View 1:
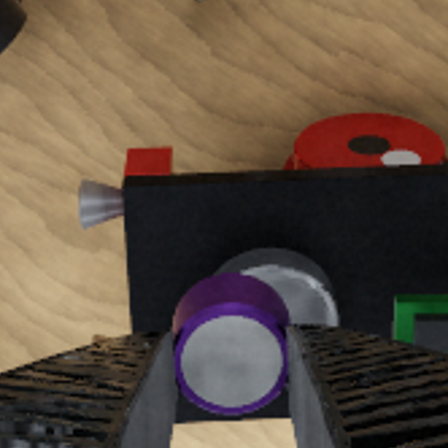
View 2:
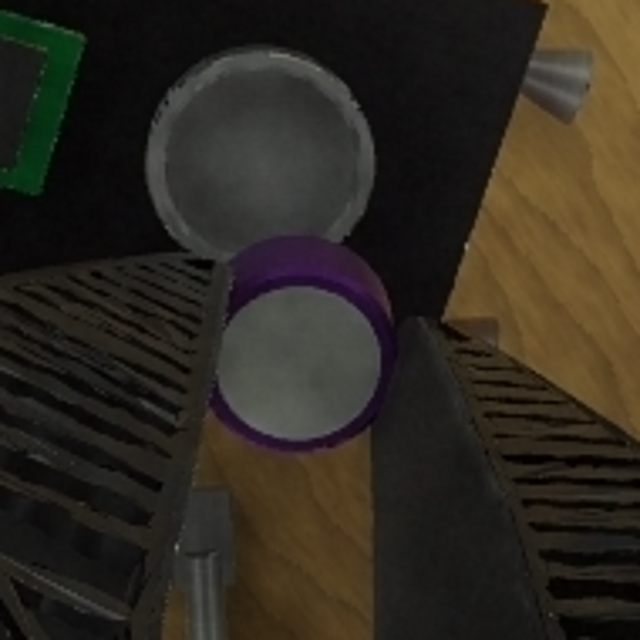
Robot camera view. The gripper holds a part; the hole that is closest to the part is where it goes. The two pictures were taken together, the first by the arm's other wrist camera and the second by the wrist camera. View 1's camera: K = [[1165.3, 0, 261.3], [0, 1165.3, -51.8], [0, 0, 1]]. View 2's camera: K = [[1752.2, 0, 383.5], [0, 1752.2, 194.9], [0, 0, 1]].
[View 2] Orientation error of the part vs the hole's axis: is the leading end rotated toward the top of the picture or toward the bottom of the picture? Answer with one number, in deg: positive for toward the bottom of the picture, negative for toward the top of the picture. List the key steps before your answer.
Leading end at [295, 323]
10 mm back along its center line: [298, 364]
If it were straight, that would be at [301, 355]
The difference has a component of 9.4 px toward the bottom of the picture
At about 10.84 px/mm, that's 9.4 / 10.84 = 0.9 mm
Its tail end leans asin(0.9 / 10) = 5° that way, so its leading end points toward the top of the picture
So: -5
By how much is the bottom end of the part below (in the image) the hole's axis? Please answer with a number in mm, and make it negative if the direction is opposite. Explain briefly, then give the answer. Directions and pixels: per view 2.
Leading end at [295, 323], hole at [260, 165]
Gap along the axis ≈ 14.6 mm
Pushed straight in, it lands at [288, 284]
Its miss has a component of 118.6 px toward the bottom of the picture
Scale that way ≈ 9.63 px/mm
Offset = 118.6 / 9.63 = 12.3 mm
So: 12.3
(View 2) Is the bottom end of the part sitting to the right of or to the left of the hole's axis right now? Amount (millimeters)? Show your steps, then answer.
Leading end at [295, 323], hole at [260, 165]
Gap along the axis ≈ 14.6 mm
Pushed straight in, it lands at [288, 284]
Its miss has a component of 26.2 px right
Scale that way ≈ 9.89 px/mm
Offset = 26.2 / 9.89 = 2.6 mm
So: 2.6 mm right
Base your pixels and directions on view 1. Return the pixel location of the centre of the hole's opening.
[270, 326]
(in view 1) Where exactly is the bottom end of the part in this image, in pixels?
[231, 325]
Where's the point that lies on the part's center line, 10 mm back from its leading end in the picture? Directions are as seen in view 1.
[231, 361]
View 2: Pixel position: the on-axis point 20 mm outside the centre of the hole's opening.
[267, 208]
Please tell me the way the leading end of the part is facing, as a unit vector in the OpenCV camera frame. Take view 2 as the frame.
[-0.08, -0.29, 0.95]
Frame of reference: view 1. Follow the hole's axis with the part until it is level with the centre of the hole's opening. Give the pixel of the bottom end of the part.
[230, 271]
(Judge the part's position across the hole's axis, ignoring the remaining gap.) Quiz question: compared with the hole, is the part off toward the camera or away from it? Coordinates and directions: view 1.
Toward it
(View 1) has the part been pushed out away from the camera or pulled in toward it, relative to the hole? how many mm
pulled in toward the camera, 11.0 mm
